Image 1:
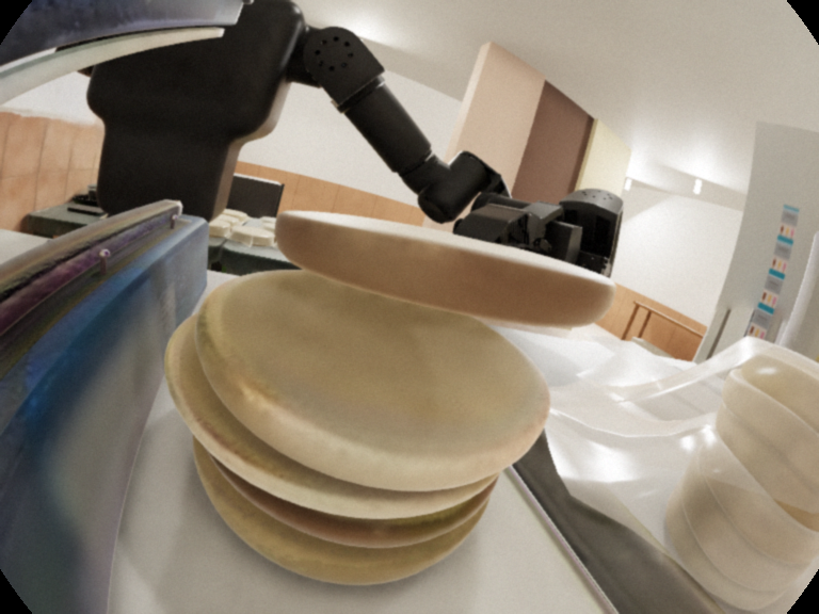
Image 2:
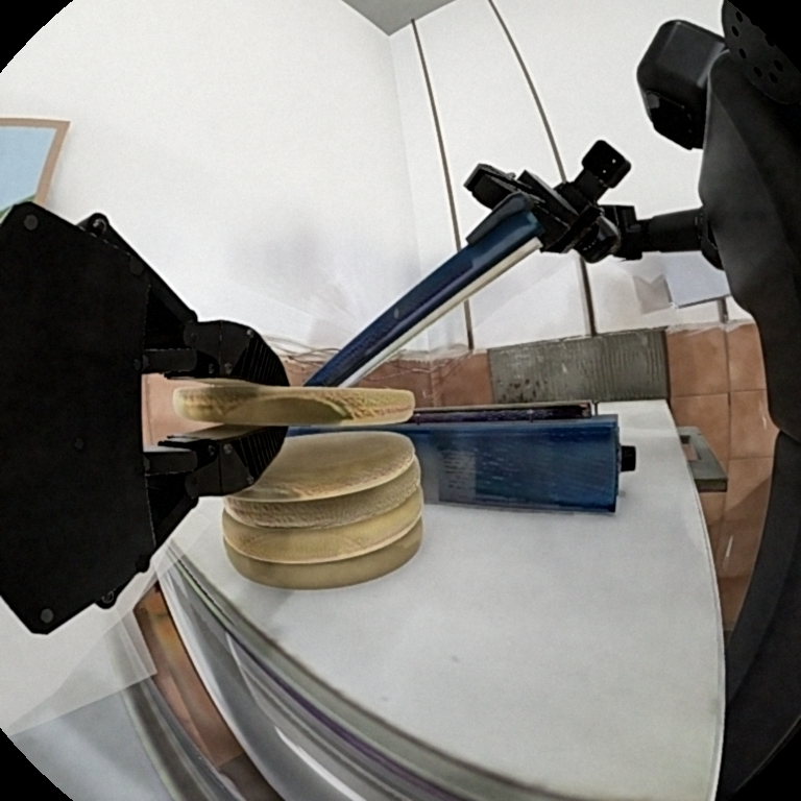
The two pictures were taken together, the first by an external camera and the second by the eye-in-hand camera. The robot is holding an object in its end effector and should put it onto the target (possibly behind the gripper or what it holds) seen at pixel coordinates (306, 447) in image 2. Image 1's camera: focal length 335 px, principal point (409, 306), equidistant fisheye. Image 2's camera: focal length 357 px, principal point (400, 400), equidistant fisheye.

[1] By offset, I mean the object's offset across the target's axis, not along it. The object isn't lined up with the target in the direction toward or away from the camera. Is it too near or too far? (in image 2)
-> Too near

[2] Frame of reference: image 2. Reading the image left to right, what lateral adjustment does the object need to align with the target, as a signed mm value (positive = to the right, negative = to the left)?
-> +8 mm

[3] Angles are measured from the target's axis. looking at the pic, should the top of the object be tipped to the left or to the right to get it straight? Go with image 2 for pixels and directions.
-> left
